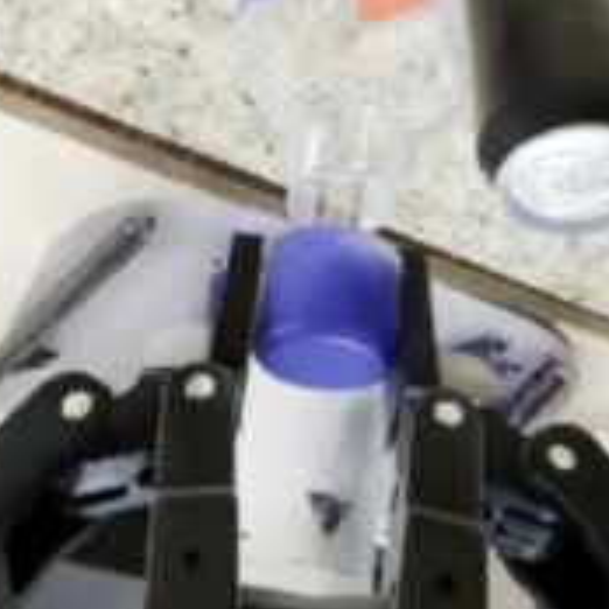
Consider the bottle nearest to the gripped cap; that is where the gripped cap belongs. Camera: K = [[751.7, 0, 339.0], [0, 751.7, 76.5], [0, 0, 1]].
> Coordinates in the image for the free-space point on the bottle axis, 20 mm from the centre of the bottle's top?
(332, 277)
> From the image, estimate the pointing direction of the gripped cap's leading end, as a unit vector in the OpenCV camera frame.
[0.08, -0.72, 0.69]
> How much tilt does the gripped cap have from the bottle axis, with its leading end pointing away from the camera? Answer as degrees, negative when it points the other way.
-5
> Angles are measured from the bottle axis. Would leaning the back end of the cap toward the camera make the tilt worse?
No
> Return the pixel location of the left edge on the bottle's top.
(285, 200)
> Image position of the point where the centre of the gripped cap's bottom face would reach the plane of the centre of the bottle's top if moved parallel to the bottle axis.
(338, 203)
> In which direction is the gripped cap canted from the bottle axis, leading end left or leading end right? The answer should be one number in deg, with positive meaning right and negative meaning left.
0
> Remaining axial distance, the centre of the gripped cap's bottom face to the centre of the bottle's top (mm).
16.6 mm
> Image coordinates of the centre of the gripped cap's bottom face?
(333, 262)
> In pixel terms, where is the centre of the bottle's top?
(339, 205)
